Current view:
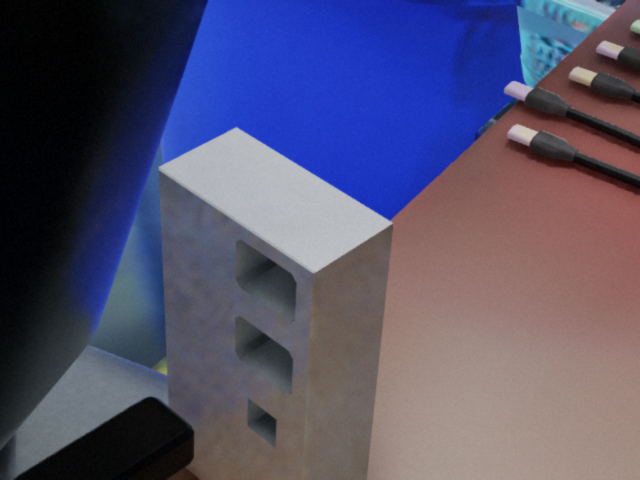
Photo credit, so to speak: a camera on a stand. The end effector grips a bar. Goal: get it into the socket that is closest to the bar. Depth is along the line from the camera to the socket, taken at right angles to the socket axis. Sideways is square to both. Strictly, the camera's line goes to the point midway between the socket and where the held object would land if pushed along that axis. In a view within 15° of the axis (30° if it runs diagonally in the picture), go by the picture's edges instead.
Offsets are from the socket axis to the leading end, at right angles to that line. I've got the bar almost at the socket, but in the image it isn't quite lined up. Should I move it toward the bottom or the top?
top
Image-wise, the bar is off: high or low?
Low
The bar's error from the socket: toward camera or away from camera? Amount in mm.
Away from camera, 3.5 mm.
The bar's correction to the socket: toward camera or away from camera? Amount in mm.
Toward camera, 3.5 mm.
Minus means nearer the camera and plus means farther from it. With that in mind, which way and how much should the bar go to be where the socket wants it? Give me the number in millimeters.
-3.5 mm
